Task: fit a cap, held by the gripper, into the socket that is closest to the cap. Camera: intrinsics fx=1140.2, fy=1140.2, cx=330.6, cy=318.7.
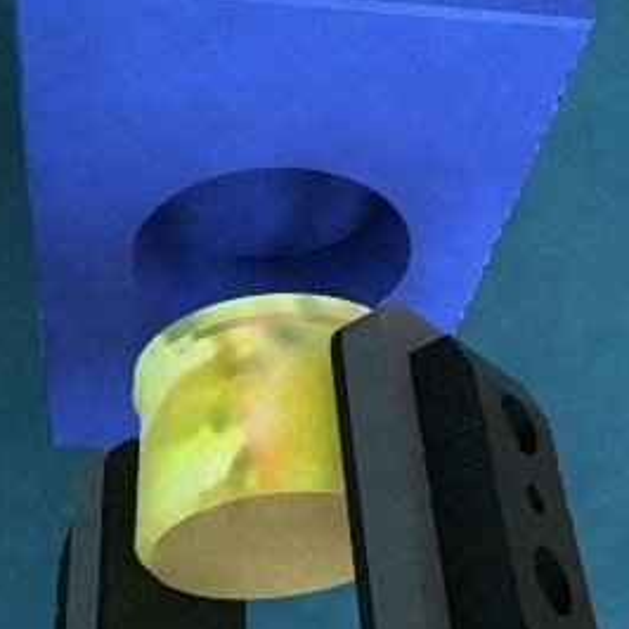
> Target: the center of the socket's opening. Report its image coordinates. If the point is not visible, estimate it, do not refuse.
x=272, y=261
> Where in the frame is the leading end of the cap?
x=273, y=371
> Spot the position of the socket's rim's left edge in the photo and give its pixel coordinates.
x=130, y=267
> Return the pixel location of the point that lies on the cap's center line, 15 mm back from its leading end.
x=280, y=485
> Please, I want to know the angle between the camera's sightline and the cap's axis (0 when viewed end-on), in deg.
58
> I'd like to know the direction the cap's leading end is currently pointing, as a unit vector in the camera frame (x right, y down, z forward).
[-0.08, -0.82, 0.56]
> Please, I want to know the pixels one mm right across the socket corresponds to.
8.1
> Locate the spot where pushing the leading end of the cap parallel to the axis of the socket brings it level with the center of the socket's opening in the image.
x=269, y=278
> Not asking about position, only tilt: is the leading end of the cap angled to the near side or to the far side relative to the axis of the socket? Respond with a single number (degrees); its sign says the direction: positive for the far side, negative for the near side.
0
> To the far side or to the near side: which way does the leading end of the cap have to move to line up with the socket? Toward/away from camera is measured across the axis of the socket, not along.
near side
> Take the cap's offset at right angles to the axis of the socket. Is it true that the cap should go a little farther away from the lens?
No
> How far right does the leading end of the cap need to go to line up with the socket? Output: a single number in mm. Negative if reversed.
0.4
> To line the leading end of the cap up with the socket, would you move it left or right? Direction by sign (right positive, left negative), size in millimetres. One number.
0.4
